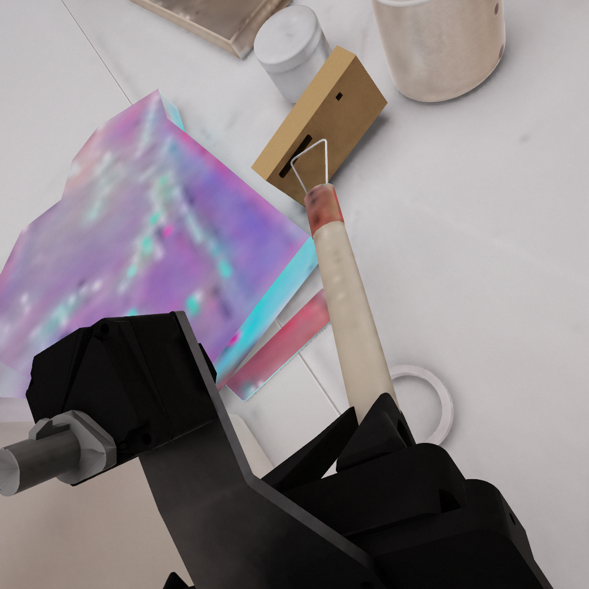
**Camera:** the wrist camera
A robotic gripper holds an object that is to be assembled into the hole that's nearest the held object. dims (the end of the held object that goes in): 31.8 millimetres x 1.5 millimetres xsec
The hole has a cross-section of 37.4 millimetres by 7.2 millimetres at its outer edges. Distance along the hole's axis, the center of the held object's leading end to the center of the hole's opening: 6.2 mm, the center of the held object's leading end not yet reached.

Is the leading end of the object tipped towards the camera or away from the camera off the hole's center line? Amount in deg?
20° away
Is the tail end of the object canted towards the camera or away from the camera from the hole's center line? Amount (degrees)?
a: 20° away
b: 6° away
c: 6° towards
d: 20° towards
d
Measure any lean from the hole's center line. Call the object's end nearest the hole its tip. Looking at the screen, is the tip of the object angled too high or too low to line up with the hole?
Too high
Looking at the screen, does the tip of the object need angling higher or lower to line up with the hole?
Lower
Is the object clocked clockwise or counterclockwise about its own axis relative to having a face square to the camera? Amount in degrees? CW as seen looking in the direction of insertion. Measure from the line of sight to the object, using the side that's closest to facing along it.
20° counterclockwise
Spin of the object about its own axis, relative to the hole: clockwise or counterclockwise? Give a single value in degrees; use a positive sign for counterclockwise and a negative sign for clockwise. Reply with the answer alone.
-7
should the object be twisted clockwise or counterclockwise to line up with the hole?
counterclockwise
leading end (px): (307, 148)
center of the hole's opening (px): (295, 156)
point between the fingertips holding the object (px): (375, 410)
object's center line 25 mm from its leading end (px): (312, 169)
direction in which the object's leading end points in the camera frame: [-0.13, -0.77, 0.62]
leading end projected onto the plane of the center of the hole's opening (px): (302, 145)
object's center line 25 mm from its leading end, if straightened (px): (328, 164)
